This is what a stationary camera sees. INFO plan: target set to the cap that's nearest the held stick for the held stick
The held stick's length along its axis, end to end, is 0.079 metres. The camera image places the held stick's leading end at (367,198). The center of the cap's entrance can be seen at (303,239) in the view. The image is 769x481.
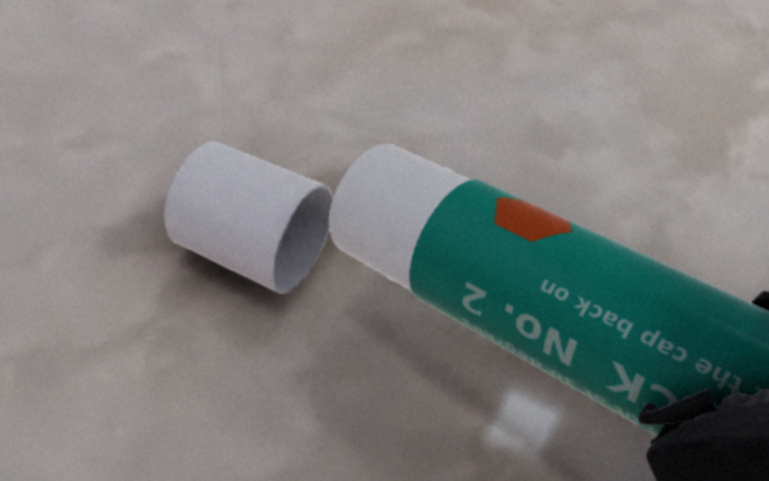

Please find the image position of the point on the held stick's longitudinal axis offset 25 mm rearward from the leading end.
(505,268)
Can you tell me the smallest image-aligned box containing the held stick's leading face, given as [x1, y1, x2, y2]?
[327, 143, 405, 250]
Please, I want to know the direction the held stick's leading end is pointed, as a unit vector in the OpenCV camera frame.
[-0.70, -0.43, 0.57]
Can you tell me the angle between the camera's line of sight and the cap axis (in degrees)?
68.5
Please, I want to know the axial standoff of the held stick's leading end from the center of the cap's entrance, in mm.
9.6
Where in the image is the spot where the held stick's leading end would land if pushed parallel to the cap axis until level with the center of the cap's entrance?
(313,176)
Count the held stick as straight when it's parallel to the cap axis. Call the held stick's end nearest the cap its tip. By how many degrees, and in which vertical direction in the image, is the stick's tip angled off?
4.7° up
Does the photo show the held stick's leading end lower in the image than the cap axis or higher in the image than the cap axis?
Higher
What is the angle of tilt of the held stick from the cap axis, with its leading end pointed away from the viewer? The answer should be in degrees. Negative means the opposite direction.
13.5
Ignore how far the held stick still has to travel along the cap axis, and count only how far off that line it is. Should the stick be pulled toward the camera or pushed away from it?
pushed
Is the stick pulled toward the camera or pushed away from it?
pulled
